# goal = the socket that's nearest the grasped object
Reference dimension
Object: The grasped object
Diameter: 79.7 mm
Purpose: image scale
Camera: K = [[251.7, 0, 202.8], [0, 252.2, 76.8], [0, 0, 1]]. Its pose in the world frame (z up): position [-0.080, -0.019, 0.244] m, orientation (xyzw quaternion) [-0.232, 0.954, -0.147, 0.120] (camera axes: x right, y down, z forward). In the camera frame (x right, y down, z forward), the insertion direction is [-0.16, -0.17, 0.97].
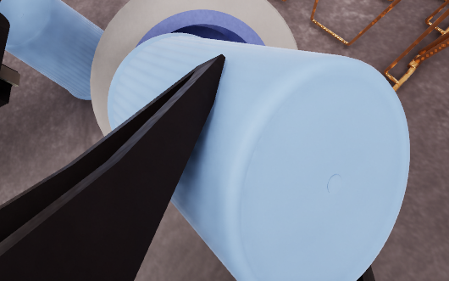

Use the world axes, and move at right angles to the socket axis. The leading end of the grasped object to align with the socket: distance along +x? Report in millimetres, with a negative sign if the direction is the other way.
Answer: -11.7

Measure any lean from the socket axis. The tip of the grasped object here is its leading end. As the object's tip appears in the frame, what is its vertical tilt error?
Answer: Tip tilted down

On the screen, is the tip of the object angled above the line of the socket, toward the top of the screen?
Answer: No

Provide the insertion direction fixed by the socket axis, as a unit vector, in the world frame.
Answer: [0.50, -0.28, -0.82]

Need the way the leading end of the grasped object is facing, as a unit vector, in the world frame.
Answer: [0.65, -0.08, -0.75]

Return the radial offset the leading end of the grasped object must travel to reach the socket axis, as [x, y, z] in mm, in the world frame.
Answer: [-11.7, -12.4, -2.8]

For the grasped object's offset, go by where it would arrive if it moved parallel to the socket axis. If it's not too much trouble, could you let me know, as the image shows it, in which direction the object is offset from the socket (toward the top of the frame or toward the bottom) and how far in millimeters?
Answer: Toward the bottom of the frame, 4.4 mm

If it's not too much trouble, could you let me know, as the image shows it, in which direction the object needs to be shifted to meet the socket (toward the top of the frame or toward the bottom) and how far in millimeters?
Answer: Toward the top of the frame, 4.4 mm

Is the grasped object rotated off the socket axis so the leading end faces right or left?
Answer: Left

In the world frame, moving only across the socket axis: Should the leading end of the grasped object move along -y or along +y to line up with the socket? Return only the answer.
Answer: -y

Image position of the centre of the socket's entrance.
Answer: [203, 88]

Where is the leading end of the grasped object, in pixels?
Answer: [179, 101]

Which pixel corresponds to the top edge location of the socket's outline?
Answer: [203, 24]

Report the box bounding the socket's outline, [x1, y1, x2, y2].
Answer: [139, 24, 262, 147]

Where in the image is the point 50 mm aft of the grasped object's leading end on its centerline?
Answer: [218, 122]

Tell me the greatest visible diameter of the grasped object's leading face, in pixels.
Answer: 137 px

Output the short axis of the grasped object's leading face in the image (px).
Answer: 127 px

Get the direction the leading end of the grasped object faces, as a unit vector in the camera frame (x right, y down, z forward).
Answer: [-0.41, -0.08, 0.91]

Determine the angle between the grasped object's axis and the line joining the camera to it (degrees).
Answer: 21°

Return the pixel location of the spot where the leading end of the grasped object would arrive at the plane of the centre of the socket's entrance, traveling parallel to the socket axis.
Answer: [177, 95]

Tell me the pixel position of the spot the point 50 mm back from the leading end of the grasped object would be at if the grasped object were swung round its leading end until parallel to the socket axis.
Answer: [188, 134]
